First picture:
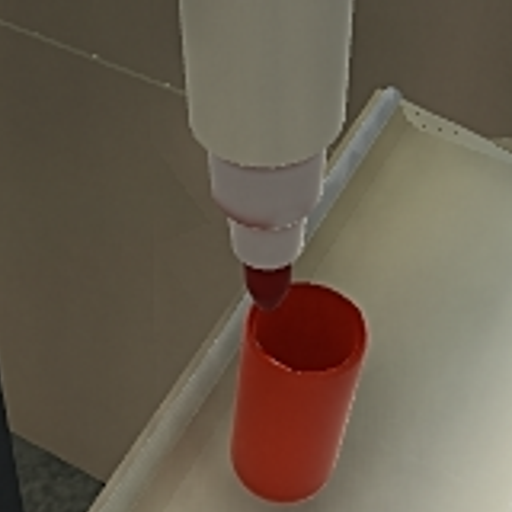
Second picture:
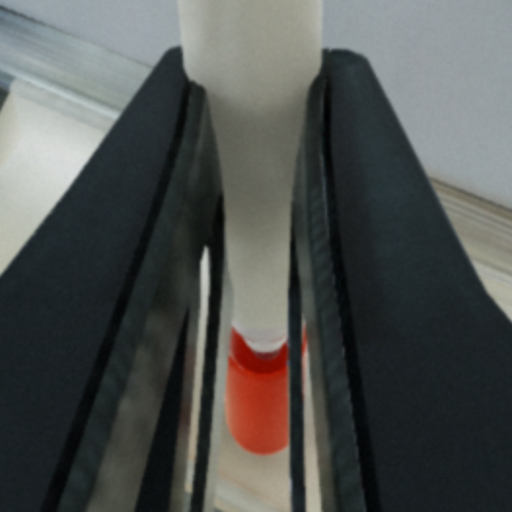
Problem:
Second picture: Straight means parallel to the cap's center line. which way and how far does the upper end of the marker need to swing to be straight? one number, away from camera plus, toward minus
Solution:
+4°
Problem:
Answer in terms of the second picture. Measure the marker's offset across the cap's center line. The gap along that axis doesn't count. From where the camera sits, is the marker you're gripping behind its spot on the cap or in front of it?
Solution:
In front
